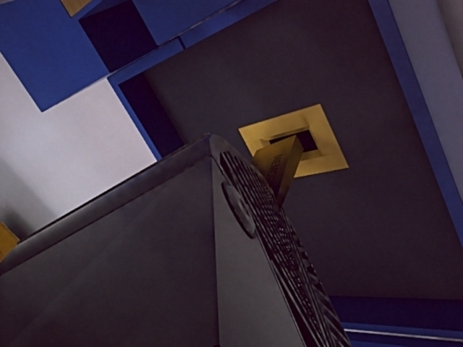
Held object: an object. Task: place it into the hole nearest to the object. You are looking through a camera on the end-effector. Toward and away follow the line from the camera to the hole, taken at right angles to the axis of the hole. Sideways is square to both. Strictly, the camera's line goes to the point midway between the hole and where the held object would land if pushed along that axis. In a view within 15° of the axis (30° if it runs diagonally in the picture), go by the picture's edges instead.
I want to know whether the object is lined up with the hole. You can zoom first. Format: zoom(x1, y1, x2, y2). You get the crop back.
zoom(220, 80, 350, 210)
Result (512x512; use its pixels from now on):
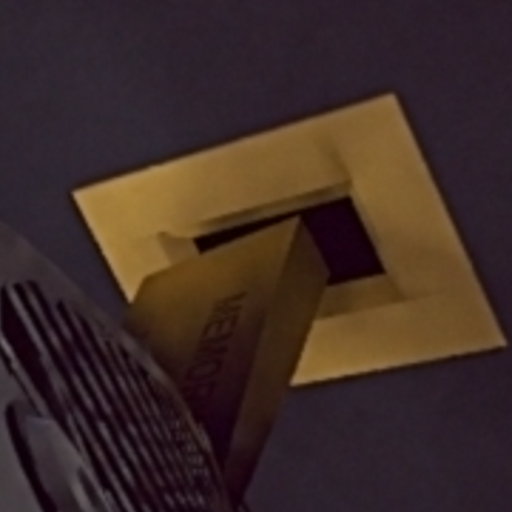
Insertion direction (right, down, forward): [0.51, -0.53, 0.68]
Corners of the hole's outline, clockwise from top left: (164, 238), (348, 190), (397, 295), (213, 334)
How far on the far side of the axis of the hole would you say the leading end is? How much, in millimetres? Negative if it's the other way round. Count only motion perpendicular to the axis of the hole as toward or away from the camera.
0
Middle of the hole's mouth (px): (277, 266)
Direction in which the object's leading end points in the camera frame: [0.28, -0.49, 0.82]
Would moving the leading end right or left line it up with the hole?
Right
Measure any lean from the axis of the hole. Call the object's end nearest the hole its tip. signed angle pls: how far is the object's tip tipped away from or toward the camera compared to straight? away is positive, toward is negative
+13°
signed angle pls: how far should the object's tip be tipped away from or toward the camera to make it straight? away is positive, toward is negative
-13°
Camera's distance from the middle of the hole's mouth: 11.3 cm
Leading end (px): (235, 274)
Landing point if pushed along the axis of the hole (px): (257, 248)
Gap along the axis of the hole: 3 mm
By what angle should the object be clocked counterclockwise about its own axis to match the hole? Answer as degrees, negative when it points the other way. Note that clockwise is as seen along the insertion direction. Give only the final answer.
-1
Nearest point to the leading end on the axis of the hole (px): (255, 292)
